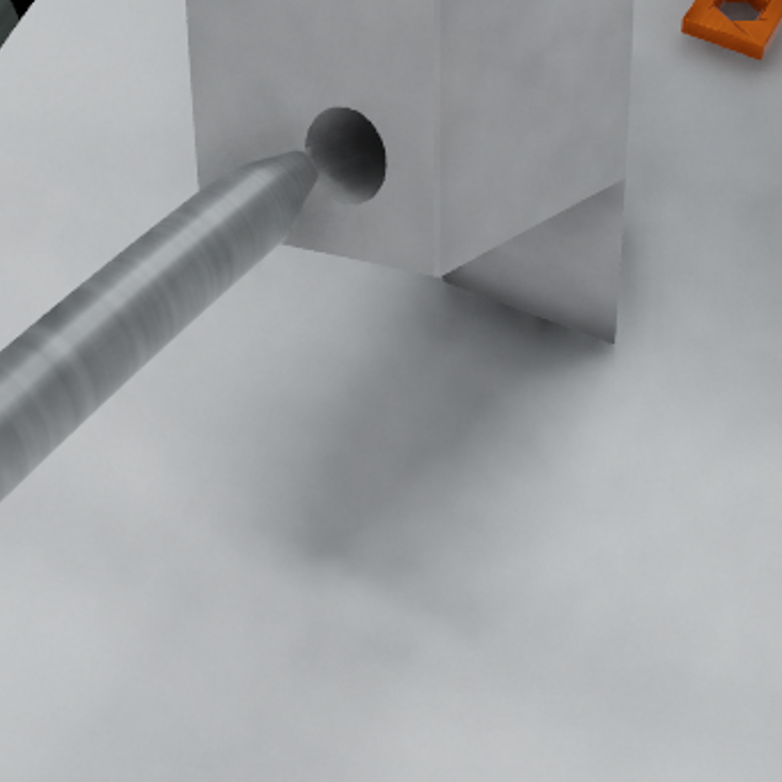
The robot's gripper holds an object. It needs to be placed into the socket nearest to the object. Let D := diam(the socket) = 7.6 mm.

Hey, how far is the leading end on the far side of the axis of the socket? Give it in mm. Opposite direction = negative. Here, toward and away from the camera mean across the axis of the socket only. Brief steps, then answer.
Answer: Leading end at (304, 166), socket at (344, 156)
Gap along the axis ≈ 6.7 mm
Pushed straight in, it lands at (361, 145)
Its miss has a component of 19.4 px nearer to the camera
Scale that way ≈ 10.55 px/mm
Offset = 19.4 / 10.55 = 1.8 mm
Answer: -1.8

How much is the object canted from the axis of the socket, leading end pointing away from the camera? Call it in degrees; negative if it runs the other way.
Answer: -2

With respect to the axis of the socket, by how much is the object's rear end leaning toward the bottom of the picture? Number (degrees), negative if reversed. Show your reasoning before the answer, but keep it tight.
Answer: Leading end at (304, 166)
20 mm back along its center line: (110, 326)
If it were straight, that would be at (81, 251)
The difference has a component of 81.5 px toward the bottom of the picture
At about 17.49 px/mm, that's 81.5 / 17.49 = 4.7 mm
Its rear end leans asin(4.7 / 20) = 14° that way, so its leading end points toward the top of the picture
Answer: 14
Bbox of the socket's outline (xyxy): [305, 106, 386, 205]
